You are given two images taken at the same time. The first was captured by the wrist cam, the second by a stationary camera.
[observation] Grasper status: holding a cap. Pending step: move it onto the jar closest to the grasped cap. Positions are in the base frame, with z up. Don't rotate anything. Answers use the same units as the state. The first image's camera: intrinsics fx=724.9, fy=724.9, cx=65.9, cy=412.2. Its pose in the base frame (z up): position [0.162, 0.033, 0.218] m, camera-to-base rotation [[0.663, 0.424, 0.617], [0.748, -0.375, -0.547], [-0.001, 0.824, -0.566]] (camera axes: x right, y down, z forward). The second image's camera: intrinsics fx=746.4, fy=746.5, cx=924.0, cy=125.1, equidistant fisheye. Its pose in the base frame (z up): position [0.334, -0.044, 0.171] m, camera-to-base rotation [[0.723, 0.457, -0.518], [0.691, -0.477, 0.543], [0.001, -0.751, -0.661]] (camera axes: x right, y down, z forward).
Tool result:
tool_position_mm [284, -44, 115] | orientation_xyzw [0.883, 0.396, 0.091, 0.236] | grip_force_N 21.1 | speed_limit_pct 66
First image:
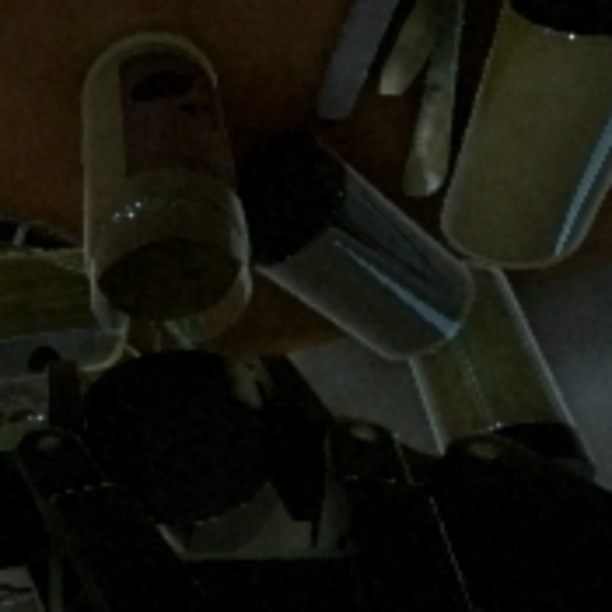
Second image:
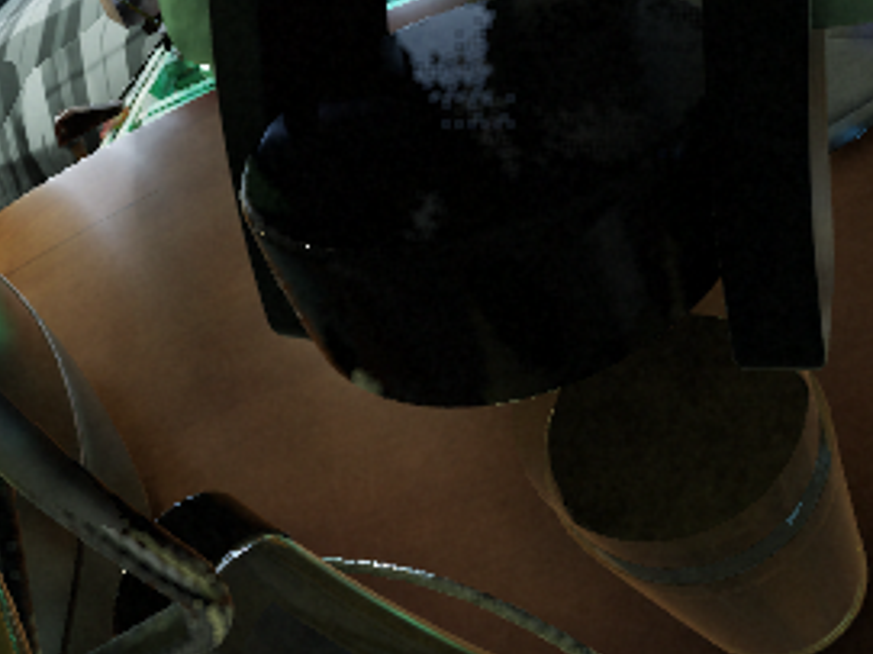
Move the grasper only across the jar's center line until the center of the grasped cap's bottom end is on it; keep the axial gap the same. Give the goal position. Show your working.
Now at [284, -44, 115]
Move by [0, 4, 0]
x: 284 + 0 = 284
y: -44 + 4 = -40
z: 115 + 0 = 115
So: [284, -40, 115]
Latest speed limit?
66%
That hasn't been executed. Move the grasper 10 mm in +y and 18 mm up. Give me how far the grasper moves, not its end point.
[0, 10, 18]
